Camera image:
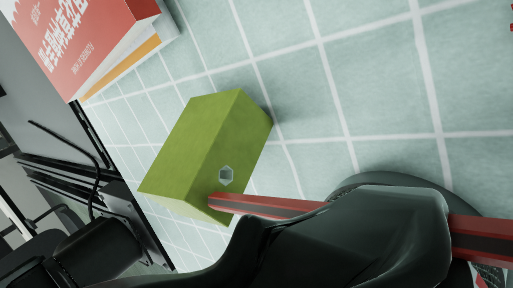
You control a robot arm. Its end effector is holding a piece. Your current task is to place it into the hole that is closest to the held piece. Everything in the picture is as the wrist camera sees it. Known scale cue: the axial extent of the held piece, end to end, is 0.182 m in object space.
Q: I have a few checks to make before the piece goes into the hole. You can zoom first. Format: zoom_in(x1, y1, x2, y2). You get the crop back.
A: zoom_in(140, 110, 290, 260)
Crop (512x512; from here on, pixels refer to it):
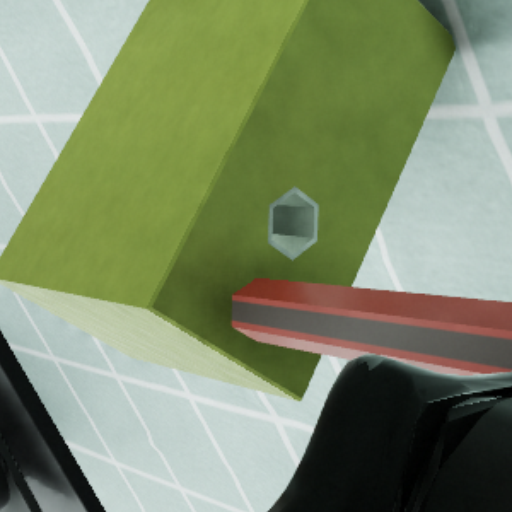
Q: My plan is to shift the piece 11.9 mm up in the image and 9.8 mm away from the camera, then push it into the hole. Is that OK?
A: No. Tilt the piece's back end 12° away from the camera, pivoting on its leading end. Then make that move, and guide it straight in.
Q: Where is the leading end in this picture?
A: (256, 309)
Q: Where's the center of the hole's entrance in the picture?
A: (293, 223)
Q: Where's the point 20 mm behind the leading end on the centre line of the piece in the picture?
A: (334, 320)
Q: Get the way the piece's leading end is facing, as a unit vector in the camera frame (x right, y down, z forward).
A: [-0.54, 0.08, 0.84]
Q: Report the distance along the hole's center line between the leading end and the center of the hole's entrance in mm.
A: 7.0 mm
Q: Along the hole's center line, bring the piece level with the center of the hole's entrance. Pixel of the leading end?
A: (224, 303)
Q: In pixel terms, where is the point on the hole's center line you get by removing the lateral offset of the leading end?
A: (326, 226)
